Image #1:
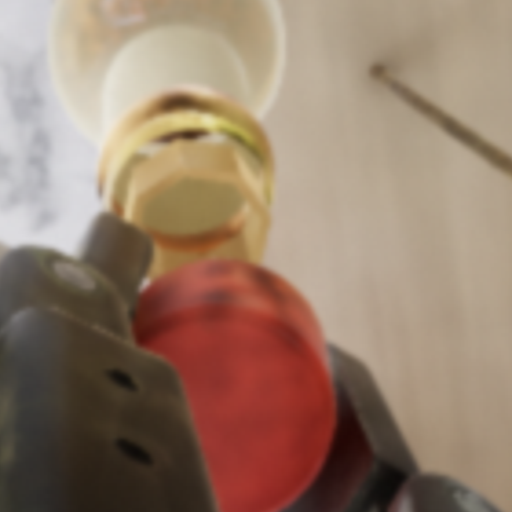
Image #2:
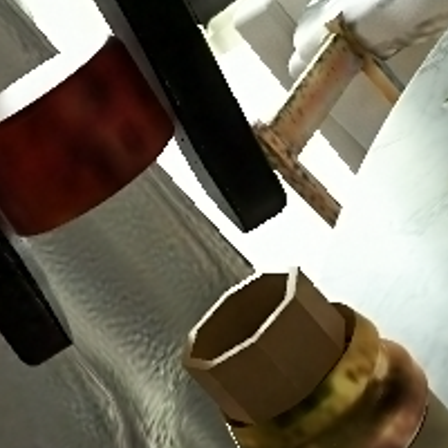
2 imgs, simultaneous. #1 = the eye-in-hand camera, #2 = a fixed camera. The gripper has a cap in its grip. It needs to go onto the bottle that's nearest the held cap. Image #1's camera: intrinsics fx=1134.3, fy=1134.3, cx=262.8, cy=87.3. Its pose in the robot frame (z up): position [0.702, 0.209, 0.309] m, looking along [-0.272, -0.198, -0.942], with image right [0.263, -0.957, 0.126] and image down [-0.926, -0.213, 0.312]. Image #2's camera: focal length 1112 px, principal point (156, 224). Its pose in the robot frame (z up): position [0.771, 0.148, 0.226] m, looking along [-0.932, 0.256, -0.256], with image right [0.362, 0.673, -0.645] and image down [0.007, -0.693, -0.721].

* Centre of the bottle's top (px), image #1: (198, 233)
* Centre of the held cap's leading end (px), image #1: (218, 362)
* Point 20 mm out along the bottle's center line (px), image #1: (211, 309)
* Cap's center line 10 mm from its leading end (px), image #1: (218, 406)
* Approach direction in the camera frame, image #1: [-0.13, -0.31, 0.94]
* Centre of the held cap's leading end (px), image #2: (93, 178)
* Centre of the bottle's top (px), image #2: (239, 315)
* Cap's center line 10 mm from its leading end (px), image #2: (48, 112)
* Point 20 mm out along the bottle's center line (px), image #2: (138, 202)
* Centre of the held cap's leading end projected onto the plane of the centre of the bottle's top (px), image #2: (221, 320)
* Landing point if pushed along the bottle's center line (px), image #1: (201, 259)
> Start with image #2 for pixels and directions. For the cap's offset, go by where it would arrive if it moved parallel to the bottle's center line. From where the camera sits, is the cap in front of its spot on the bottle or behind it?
behind
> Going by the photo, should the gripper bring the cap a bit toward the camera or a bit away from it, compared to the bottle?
A bit toward the camera, 3.1 mm.
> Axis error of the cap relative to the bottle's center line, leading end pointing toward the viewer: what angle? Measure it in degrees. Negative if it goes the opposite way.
-3
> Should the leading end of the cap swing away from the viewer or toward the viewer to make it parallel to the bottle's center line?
Toward
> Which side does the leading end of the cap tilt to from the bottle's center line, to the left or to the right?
Left
